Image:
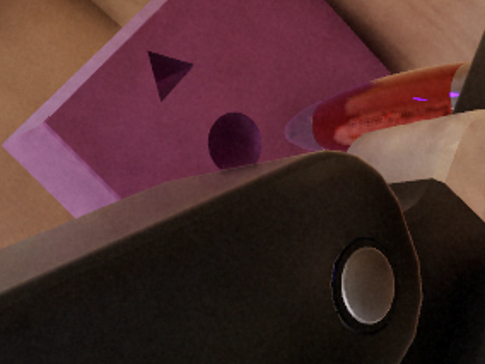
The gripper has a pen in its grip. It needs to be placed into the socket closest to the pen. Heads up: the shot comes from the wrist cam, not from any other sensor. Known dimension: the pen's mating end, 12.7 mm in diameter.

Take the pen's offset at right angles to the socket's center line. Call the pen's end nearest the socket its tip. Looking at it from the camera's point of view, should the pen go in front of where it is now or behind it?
front
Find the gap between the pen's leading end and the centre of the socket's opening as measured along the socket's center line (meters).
0.022 m
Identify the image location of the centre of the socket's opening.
[235, 142]
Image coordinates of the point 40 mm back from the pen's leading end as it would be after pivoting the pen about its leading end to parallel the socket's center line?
[417, 102]
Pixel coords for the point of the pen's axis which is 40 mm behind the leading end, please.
[421, 111]
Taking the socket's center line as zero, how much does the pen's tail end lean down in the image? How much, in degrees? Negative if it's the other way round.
+2
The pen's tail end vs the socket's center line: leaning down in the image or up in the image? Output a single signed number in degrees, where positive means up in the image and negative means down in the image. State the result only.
-2
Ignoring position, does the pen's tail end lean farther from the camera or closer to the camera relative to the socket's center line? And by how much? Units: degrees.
0 deg
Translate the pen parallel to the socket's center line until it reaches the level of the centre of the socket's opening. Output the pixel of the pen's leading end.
[241, 143]
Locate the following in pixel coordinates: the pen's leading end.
[291, 132]
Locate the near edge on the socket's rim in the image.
[208, 149]
